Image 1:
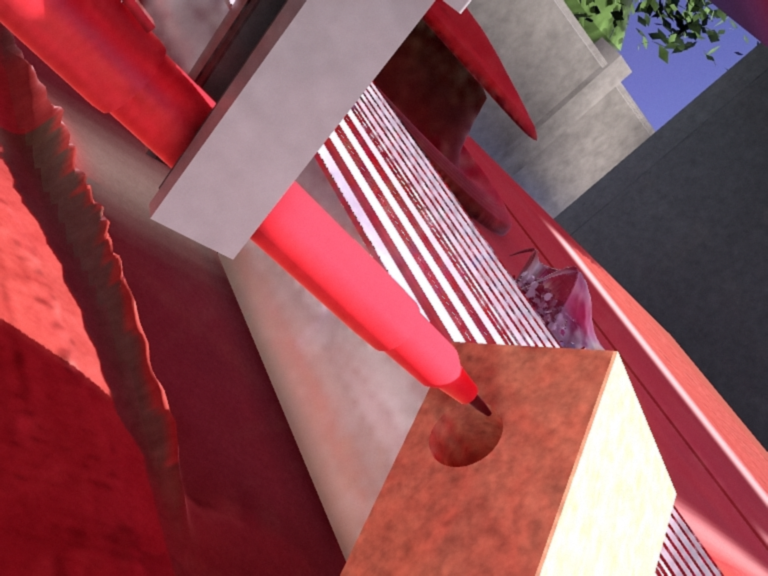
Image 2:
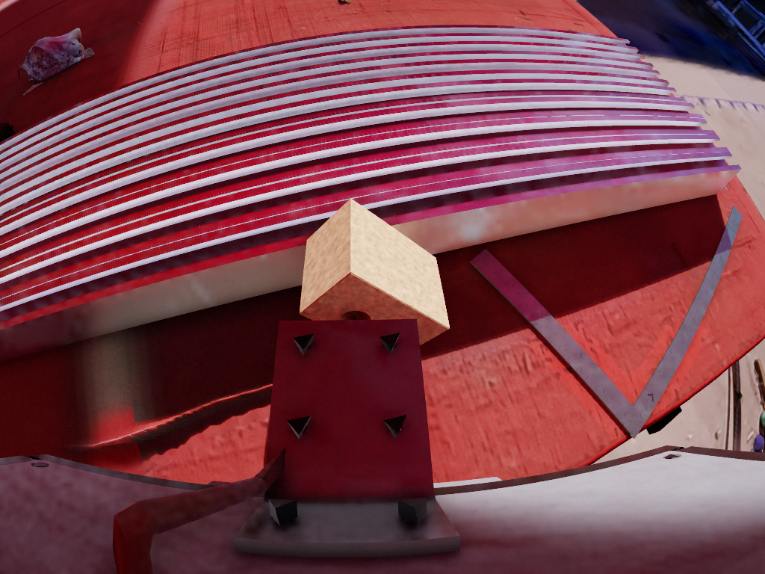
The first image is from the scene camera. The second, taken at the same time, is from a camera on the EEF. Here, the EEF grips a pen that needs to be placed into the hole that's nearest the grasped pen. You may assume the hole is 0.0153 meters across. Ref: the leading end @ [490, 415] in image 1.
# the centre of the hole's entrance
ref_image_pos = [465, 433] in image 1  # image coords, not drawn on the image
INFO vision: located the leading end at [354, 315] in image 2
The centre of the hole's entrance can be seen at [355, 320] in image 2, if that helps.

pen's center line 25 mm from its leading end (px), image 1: [416, 345]
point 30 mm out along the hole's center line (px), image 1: [403, 332]
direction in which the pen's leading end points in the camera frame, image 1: [0.59, 0.57, 0.57]
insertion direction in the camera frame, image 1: [0.41, 0.68, 0.60]
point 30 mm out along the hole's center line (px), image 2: [356, 377]
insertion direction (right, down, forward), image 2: [-0.06, -0.76, 0.65]
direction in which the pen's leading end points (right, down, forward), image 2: [-0.04, -0.88, 0.47]
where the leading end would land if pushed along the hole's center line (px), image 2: [354, 313]
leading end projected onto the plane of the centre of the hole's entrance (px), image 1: [492, 418]
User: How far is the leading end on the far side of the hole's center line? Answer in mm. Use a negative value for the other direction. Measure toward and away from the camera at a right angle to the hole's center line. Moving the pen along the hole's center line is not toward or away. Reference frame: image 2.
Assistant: -6.0
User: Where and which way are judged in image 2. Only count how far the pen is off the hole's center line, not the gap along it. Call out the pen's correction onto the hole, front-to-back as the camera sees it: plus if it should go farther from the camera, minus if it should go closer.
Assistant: +6.0 mm
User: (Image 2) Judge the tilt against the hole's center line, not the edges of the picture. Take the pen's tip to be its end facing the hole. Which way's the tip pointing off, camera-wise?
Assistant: Toward the camera.
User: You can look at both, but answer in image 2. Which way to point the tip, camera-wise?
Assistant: Away from the camera.
